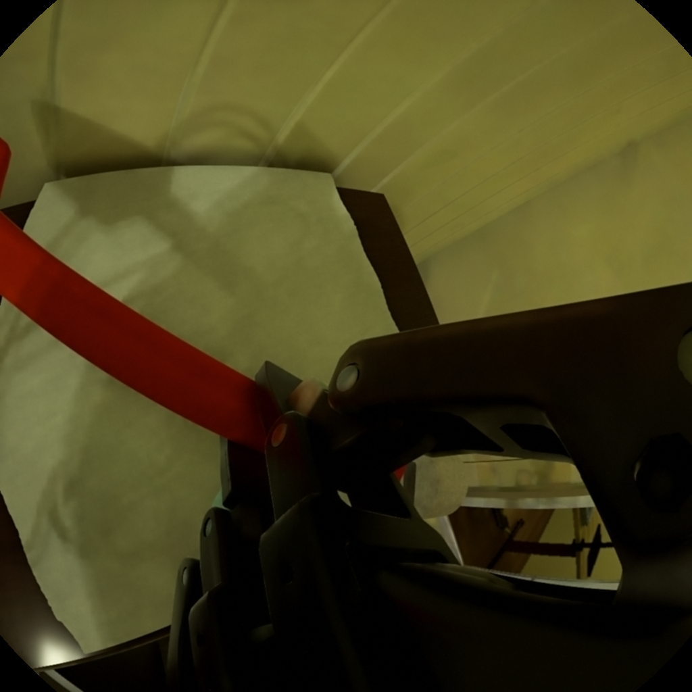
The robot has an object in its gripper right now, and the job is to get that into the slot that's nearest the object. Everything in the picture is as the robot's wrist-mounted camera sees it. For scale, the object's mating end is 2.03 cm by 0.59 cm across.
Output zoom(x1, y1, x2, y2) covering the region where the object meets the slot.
zoom(370, 420, 490, 540)
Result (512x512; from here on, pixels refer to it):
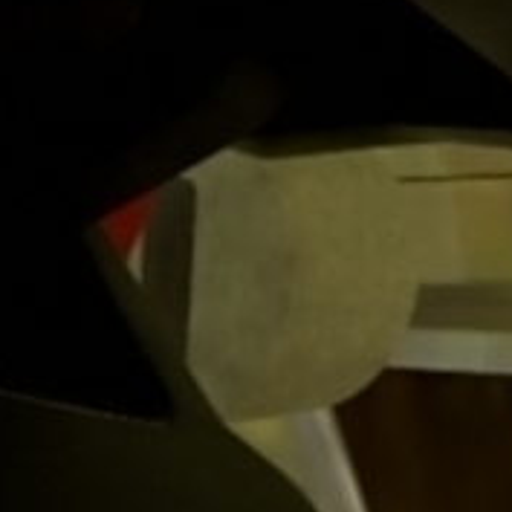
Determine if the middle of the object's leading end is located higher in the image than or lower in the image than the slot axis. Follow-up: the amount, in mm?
higher, 3.4 mm
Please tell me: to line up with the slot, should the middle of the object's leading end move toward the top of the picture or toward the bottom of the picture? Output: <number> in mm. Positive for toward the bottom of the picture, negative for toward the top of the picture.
3.4
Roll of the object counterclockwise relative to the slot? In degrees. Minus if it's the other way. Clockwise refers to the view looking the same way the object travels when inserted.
-14
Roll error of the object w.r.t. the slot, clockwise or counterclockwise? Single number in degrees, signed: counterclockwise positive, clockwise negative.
-14
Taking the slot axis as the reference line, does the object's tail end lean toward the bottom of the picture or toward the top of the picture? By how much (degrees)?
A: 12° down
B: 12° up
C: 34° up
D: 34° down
B
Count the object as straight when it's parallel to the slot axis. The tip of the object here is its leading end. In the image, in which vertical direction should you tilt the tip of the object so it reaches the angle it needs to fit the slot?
Up
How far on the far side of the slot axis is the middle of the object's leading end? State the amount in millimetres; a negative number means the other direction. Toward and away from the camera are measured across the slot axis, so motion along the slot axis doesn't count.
-6.0
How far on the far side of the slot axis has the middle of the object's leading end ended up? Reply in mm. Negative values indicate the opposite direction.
-6.0
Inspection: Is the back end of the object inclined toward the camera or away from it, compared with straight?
The back end is inclined 7° toward the camera.
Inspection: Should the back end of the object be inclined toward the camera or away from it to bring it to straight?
The back end should be inclined 7° away from the camera.
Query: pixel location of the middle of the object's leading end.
(119, 242)
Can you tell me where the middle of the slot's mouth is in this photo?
(166, 272)
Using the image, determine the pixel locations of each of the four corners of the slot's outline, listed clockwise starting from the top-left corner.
(146, 177), (197, 177), (186, 370), (134, 363)
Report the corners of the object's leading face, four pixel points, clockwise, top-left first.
(131, 156), (172, 169), (105, 330), (66, 312)
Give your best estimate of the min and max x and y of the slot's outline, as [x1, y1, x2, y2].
[134, 177, 197, 370]
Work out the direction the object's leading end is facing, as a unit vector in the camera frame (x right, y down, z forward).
[0.71, 0.49, 0.51]
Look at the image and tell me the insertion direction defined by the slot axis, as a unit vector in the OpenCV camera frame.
[0.81, 0.28, 0.51]
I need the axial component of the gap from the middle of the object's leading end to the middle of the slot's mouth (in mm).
13.8 mm
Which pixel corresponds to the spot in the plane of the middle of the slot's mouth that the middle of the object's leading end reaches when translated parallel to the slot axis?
(206, 242)
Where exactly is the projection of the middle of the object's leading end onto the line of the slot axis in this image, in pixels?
(78, 273)
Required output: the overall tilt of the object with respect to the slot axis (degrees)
14°
